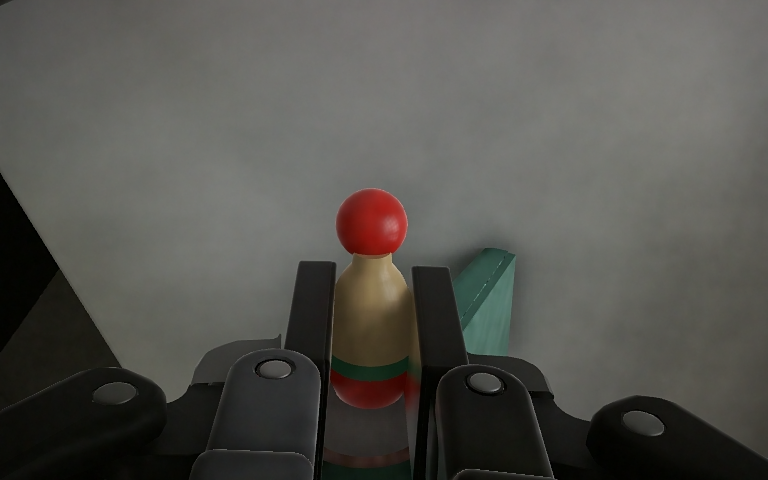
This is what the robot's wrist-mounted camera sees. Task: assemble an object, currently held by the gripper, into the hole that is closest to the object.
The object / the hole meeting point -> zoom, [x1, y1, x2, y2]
[120, 50, 550, 480]
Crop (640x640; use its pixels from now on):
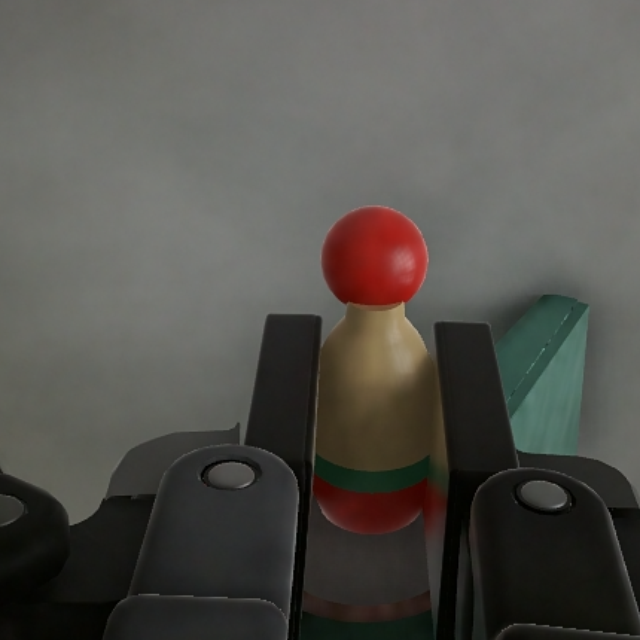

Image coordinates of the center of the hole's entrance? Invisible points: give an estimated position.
(367, 540)

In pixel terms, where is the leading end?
(371, 505)

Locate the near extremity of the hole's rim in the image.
(367, 605)

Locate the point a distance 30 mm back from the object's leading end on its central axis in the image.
(375, 288)

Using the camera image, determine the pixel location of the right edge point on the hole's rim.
(461, 538)

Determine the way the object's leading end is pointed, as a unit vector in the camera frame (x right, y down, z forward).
[-0.03, 0.89, 0.46]

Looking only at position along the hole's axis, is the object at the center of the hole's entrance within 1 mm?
yes

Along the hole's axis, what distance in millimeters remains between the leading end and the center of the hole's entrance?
0.3 mm

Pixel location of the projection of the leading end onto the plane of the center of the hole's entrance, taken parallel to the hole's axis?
(371, 507)

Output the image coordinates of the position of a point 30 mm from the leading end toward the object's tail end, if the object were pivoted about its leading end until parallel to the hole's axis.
(368, 288)

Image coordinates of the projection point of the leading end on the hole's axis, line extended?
(367, 538)

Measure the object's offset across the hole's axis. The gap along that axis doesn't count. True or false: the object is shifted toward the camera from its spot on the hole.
False

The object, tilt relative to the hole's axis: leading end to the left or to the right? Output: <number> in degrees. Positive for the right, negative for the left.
-1

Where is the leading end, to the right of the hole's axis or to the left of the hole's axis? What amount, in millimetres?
right, 0.5 mm

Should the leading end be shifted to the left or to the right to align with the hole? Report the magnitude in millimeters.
left, 0.5 mm

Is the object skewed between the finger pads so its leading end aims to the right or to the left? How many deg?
right, 3°

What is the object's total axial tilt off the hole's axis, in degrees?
1°

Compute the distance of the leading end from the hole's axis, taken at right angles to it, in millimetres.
6.1 mm
